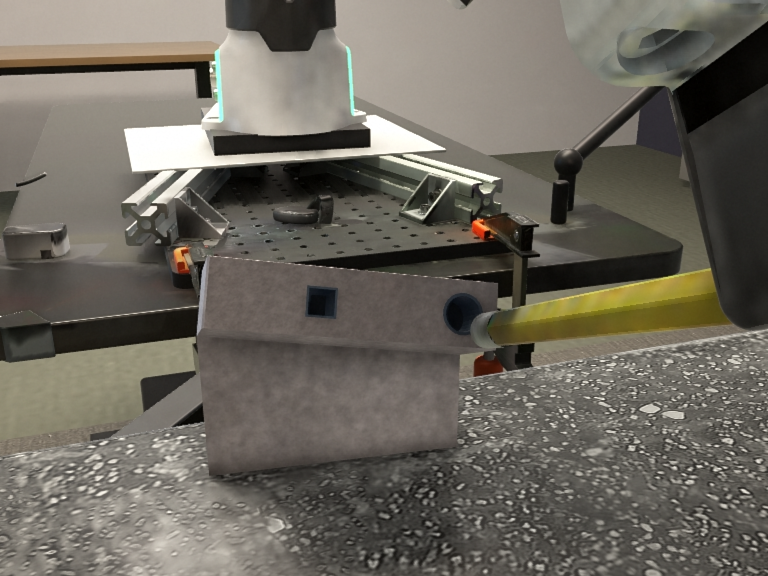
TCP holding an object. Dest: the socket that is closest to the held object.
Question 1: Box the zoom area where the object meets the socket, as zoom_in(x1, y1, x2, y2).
zoom_in(380, 260, 540, 420)
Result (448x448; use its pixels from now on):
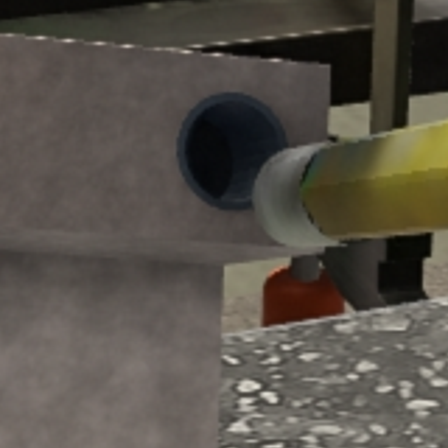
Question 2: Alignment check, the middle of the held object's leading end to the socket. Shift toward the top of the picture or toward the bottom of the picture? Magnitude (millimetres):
5 mm up
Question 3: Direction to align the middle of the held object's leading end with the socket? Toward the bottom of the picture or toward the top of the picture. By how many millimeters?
5 mm up
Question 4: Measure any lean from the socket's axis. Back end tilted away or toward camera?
toward
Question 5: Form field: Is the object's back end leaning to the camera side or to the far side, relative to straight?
The back end leans 2° to the camera side.
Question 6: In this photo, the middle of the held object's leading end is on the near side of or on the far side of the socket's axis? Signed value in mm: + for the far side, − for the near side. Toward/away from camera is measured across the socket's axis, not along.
-3
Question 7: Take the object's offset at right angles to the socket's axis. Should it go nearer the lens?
No
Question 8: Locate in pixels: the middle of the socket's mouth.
[233, 151]
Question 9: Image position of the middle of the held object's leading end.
[289, 199]
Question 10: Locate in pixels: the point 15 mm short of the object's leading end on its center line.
[363, 188]
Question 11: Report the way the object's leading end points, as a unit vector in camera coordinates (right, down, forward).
[-0.24, 0.10, 0.97]
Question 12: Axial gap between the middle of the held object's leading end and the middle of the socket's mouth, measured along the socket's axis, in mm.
16 mm
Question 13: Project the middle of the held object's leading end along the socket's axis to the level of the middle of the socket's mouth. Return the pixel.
[216, 213]
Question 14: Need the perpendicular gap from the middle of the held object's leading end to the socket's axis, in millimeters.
6
